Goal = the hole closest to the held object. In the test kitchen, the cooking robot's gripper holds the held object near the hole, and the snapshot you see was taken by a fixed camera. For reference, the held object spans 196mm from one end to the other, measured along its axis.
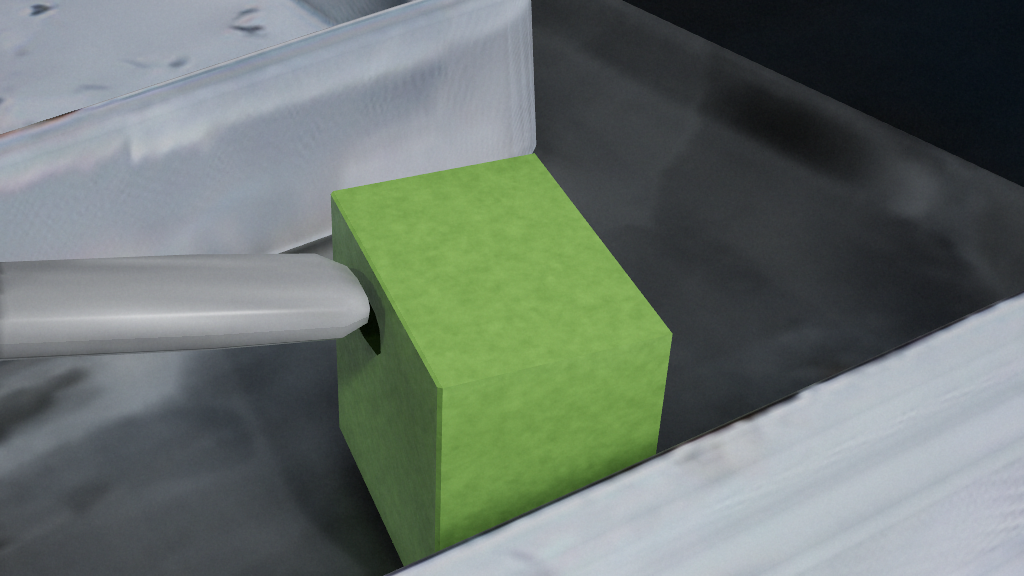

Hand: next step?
Swing the held object's back end 9° down in the image and 7° away from the camera, pivoting on its leading end. Shift the held object 2.8 mm down in the image and 14.5 mm away from the camera. Then push it straight in.
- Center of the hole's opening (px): (361, 310)
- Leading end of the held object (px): (360, 294)
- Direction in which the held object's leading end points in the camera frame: [0.90, -0.04, 0.44]
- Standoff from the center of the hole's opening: 3.0 mm
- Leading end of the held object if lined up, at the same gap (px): (345, 314)
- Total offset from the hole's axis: 14.8 mm
